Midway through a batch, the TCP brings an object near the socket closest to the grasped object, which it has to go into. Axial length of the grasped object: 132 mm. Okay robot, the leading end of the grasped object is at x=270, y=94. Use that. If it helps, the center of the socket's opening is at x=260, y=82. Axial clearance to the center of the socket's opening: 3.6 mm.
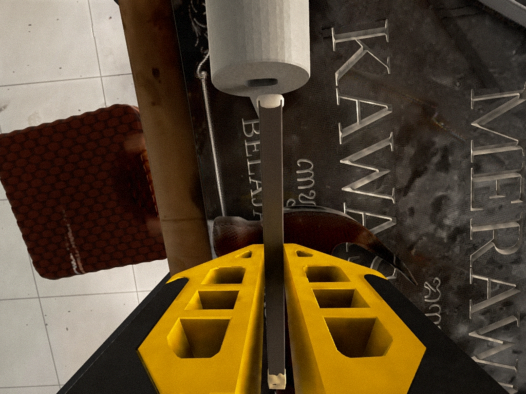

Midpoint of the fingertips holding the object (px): x=273, y=254
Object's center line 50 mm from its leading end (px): x=273, y=230
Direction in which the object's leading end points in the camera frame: [-0.03, -0.97, -0.24]
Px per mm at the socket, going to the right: 3.0
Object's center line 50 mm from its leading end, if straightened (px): x=276, y=235
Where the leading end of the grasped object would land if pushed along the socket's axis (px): x=269, y=83
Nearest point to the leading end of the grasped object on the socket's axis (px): x=261, y=94

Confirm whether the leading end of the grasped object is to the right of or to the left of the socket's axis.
Right

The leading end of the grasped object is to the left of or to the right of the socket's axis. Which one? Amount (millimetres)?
Right, 3 mm

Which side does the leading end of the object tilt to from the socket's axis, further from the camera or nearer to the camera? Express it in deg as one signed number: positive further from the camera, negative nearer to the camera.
-6

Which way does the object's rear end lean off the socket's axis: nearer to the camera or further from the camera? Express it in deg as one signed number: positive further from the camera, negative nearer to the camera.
+6

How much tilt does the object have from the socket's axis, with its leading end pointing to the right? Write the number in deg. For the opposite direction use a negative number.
+1

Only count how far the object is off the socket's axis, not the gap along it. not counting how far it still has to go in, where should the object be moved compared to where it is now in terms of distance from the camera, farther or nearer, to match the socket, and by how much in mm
nearer, 2 mm
